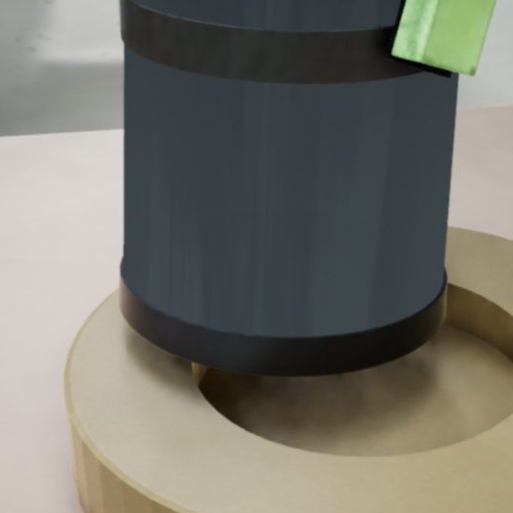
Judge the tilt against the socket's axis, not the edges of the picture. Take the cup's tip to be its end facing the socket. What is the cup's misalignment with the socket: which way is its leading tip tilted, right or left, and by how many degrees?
Left, 3 degrees

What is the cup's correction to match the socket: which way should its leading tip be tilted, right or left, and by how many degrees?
Right, 3 degrees

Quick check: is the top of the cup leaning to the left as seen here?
No.

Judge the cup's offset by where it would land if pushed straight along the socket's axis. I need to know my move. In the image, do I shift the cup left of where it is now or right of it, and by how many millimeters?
Right of it, 19.8 mm

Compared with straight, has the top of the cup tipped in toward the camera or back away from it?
It has tipped 6 degrees back away from the camera.

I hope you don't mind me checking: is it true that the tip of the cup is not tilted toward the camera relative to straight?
No

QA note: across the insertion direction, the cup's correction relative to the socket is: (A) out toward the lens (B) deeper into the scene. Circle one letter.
A

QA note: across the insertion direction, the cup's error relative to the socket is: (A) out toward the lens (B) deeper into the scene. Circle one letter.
B
